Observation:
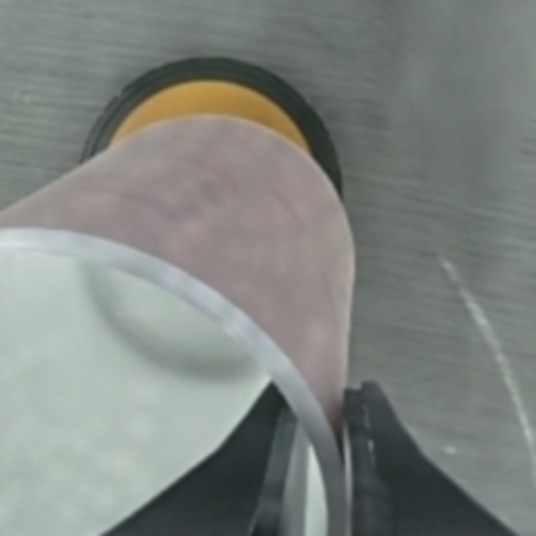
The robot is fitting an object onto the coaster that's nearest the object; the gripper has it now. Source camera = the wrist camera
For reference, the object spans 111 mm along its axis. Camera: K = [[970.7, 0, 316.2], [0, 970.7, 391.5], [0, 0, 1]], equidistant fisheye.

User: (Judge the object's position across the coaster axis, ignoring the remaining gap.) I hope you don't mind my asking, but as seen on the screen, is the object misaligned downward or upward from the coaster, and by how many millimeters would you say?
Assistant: Downward, 9.7 mm
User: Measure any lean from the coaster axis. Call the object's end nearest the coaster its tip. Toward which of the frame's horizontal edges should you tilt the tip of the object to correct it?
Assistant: Toward the bottom edge
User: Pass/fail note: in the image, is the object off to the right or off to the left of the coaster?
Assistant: Off to the right
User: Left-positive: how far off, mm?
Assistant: -15.6 mm
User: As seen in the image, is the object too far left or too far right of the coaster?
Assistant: Too far right
